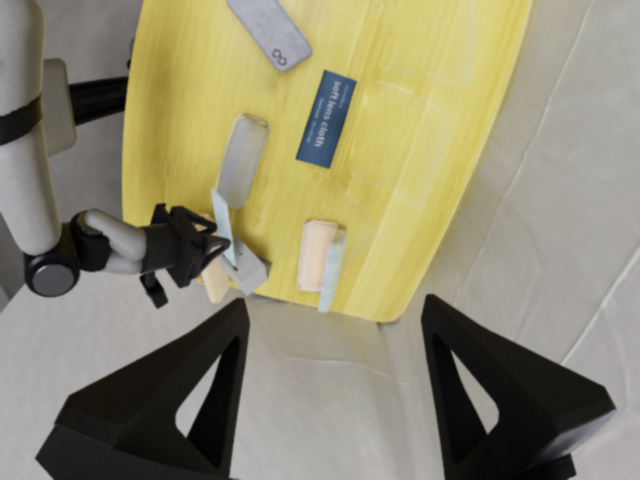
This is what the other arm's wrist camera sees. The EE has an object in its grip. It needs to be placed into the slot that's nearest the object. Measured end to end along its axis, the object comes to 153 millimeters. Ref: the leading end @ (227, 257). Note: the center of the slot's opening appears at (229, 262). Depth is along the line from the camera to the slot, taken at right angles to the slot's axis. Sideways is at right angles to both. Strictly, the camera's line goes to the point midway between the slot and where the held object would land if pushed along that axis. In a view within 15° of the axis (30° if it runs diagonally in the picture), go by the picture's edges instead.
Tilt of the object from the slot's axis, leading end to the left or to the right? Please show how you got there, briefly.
Leading end at (227, 257)
50 mm back along its center line: (225, 241)
If it were straight, that would be at (222, 242)
The difference has a component of 3.0 px to the right
At about 0.63 px/mm, that's 3.0 / 0.63 = 4.8 mm
Its tail end leans asin(4.8 / 50) = 6° that way, so its leading end points to the left
Answer: left
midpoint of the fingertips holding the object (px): (223, 235)
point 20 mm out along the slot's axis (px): (227, 256)
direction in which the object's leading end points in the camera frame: [-0.16, 0.58, 0.80]
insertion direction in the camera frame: [-0.08, 0.54, 0.84]
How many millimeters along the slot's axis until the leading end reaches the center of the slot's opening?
Hard to tell at this size: about 0 to 33 mm. A closer look would settle it.
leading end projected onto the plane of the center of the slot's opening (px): (229, 261)
